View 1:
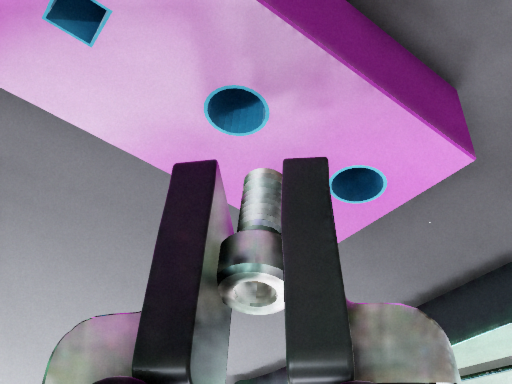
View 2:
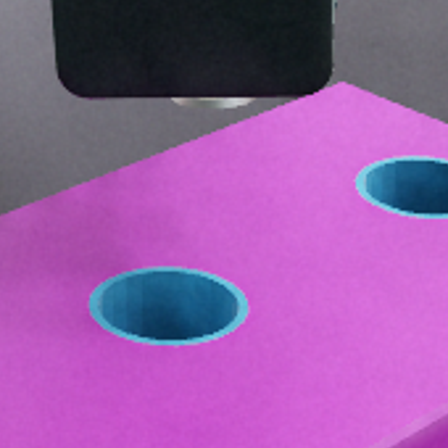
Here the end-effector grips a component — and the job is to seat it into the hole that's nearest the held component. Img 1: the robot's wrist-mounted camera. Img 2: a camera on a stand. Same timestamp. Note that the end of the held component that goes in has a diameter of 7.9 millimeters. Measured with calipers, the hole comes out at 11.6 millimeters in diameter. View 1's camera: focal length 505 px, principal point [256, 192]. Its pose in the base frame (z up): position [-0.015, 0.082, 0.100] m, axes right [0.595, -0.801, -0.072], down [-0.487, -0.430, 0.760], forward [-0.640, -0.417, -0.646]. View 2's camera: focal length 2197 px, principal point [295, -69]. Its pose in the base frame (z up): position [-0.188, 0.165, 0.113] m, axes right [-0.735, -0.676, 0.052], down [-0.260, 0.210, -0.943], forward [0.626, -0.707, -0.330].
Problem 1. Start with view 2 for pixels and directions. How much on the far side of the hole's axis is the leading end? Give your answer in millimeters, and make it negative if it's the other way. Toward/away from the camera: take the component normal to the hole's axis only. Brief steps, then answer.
View 2: leading end at [215, 89], hole at [168, 304]
View 1: leading end at [265, 184], hole at [236, 111]
Let g be the gap along the axis, d the offset away from view 2's camera, and s the offset to the right in view 2
s ≈ 3.2 mm
In view 2 it looks 17.7 mm out along the axis: 0.87 g + 0.49 d = 17.7
In view 1 it looks 7.1 mm across the axis (right is positive): 0.96 d + 0.27 s = 7.1
Solving: g = 16.7 mm, d = 6.5 mm
=> 6.5
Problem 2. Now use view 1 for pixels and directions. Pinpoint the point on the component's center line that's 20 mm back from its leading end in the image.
[256, 274]
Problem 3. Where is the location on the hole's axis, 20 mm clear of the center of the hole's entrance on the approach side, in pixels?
[225, 187]
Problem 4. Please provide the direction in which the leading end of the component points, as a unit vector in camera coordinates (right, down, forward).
[0.08, -0.71, 0.70]
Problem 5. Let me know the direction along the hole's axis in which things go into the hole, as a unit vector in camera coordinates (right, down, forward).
[0.07, -0.76, 0.65]
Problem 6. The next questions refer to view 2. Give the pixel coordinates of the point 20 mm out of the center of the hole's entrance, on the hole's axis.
[177, 82]
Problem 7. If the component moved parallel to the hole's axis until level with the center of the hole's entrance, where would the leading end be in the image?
[207, 269]
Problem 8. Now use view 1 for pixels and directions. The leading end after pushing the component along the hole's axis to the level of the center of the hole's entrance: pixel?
[270, 122]
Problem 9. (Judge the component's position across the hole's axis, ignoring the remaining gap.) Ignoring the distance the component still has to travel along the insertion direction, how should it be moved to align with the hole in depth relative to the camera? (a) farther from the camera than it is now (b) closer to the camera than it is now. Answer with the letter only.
b
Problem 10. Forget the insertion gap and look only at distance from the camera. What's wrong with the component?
Too far from the camera.
